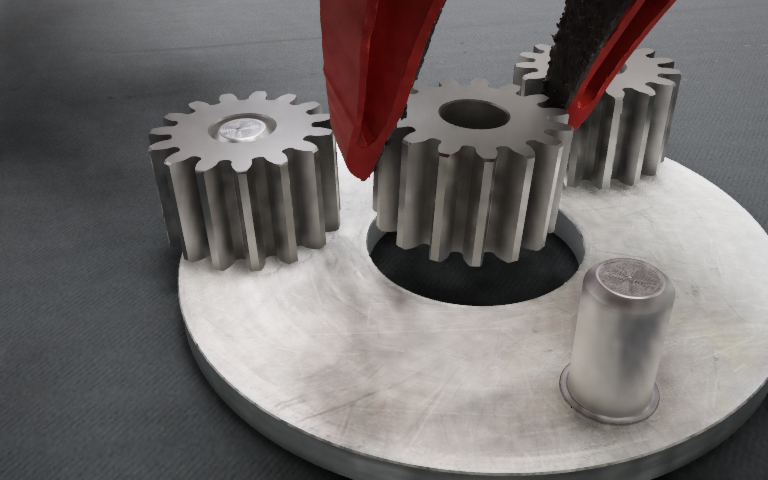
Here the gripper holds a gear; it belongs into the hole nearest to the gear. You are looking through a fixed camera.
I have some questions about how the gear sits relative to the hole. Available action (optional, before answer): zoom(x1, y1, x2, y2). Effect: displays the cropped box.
zoom(240, 100, 620, 480)
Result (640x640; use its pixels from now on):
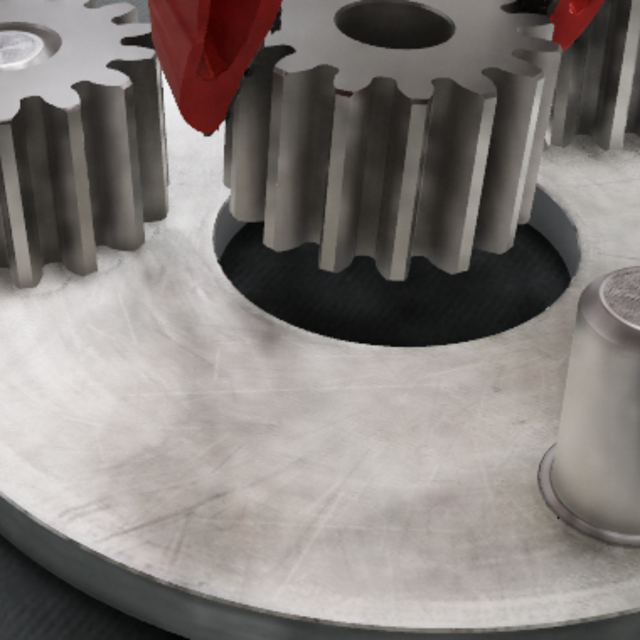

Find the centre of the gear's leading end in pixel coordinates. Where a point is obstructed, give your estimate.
(375, 193)

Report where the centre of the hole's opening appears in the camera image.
(394, 232)

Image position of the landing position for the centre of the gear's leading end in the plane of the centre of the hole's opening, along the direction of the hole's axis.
(374, 225)

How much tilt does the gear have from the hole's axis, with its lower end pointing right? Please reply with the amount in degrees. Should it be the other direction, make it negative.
-4

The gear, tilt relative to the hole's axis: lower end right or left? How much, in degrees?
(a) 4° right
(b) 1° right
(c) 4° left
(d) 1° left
c

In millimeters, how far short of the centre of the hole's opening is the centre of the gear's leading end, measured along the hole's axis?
5.5 mm

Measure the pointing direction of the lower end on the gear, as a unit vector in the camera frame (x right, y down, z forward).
[-0.04, 0.83, 0.55]

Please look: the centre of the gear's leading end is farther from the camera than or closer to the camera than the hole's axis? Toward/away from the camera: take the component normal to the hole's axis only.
Farther

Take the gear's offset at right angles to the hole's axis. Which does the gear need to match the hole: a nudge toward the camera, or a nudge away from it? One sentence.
It needs a nudge toward the camera.

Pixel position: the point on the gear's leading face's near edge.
(370, 281)

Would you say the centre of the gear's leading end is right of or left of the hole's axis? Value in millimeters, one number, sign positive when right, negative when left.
-2.9

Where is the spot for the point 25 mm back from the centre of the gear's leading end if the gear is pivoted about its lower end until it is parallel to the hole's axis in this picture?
(381, 27)
